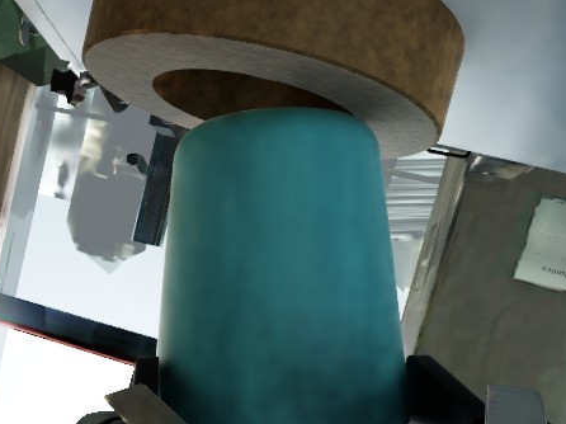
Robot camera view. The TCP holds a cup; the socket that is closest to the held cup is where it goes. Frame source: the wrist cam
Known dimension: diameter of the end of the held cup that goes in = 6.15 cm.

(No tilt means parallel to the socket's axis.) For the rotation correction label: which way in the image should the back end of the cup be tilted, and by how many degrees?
Left, 15.0°

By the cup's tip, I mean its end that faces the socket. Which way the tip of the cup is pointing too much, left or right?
It points too much to the left.

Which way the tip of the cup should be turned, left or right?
It should be turned to the right.

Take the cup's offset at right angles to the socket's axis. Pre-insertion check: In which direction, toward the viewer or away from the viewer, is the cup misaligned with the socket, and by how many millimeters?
Toward the viewer, 15.8 mm

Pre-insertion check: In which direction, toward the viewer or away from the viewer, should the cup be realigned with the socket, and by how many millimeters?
Away from the viewer, 15.8 mm

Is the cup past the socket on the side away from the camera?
No

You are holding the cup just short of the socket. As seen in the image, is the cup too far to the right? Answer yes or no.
Yes

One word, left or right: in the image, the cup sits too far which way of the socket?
right

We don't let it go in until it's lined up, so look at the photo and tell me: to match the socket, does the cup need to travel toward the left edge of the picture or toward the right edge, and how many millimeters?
Toward the left edge, 6.4 mm
